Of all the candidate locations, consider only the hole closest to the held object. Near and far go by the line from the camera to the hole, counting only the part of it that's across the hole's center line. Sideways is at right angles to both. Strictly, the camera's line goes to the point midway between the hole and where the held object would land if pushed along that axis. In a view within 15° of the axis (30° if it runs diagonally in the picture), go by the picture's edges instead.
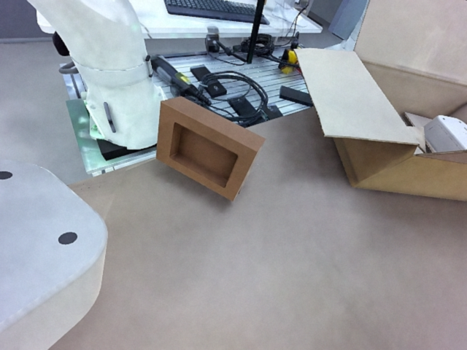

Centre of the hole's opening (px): (200, 156)
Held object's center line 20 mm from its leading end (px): (24, 244)

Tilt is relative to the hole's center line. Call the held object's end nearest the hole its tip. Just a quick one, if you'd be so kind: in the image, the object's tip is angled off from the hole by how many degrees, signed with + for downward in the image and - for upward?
+10°

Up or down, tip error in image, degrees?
Down 10°
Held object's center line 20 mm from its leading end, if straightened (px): (29, 251)
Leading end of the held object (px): (75, 221)
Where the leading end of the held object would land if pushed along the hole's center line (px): (194, 144)

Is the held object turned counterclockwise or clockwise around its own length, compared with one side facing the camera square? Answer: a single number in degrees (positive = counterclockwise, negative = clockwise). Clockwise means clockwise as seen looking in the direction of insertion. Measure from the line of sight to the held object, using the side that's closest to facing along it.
36
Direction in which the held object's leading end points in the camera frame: [0.41, -0.31, 0.86]
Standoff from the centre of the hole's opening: 119.7 mm

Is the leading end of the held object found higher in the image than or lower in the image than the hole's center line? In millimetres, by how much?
Higher, 14.8 mm

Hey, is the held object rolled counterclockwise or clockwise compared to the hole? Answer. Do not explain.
Clockwise
